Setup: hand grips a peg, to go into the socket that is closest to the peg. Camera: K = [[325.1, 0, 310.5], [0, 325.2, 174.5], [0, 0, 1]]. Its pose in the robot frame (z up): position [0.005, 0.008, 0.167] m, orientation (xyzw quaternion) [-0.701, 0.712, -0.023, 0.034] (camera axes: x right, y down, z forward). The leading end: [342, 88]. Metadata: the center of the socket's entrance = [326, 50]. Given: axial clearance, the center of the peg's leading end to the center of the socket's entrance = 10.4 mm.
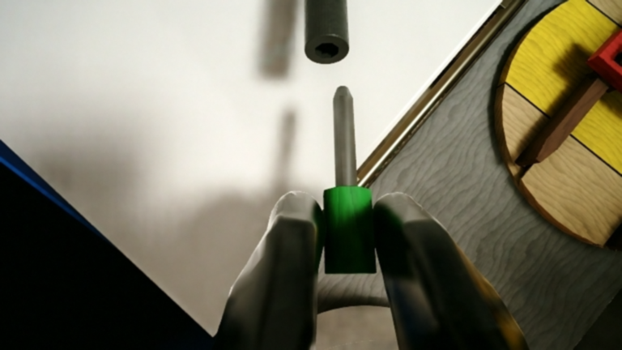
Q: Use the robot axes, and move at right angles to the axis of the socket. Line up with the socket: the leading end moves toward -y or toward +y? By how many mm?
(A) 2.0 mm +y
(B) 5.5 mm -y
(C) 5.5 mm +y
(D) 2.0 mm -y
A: C

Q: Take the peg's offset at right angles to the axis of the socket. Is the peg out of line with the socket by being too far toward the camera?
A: No

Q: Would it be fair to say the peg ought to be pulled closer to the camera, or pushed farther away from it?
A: pulled

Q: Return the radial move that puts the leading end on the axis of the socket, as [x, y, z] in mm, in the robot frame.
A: [1.5, 5.5, 7.2]

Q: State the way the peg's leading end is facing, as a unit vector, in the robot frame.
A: [0.98, 0.00, -0.22]

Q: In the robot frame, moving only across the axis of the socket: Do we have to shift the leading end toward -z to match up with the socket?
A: No

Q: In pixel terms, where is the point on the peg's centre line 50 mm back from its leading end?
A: [347, 227]

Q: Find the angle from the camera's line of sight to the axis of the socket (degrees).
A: 53.1 deg

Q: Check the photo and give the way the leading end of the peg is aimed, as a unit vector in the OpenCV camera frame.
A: [-0.01, -0.95, 0.30]

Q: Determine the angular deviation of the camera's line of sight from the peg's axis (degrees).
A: 57.8 deg

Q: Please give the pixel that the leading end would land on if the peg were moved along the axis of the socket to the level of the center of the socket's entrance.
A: [341, 63]

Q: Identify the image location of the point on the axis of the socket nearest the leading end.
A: [327, 77]

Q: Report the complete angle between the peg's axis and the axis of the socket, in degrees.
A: 1.4 deg
